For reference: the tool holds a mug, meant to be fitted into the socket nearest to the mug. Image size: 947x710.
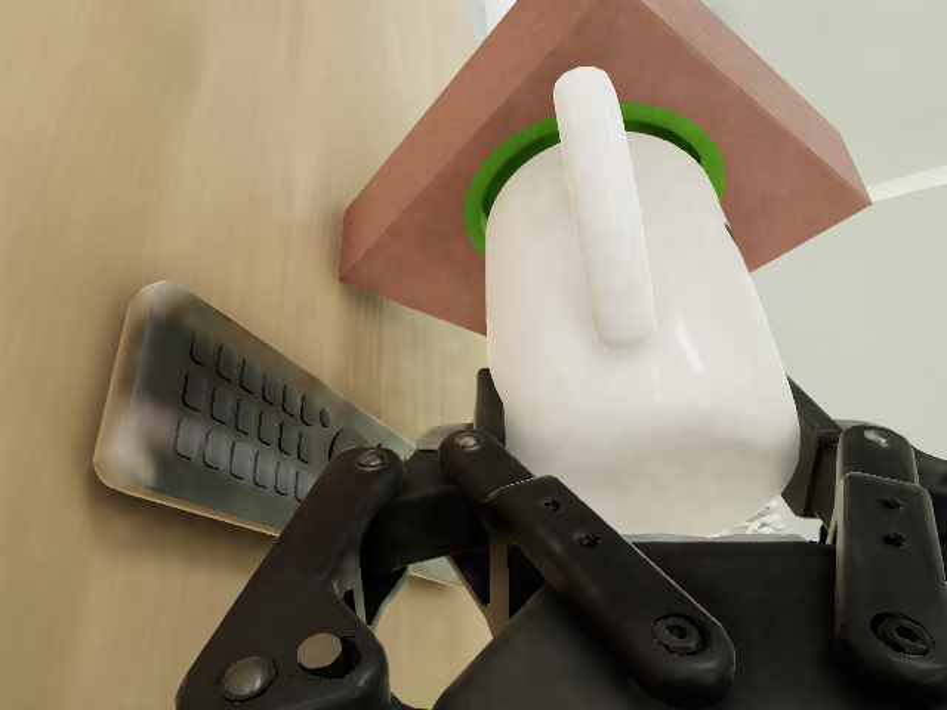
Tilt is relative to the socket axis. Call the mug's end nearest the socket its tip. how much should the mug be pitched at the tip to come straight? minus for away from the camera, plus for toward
+11°
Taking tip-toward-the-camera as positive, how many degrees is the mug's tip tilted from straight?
-11 degrees
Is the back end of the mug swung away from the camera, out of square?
No
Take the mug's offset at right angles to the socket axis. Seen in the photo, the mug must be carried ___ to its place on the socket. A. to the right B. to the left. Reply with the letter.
B
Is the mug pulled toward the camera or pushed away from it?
pulled
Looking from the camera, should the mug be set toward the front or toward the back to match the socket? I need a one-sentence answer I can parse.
It should be set toward the back.
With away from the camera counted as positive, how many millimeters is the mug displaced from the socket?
-3.2 mm
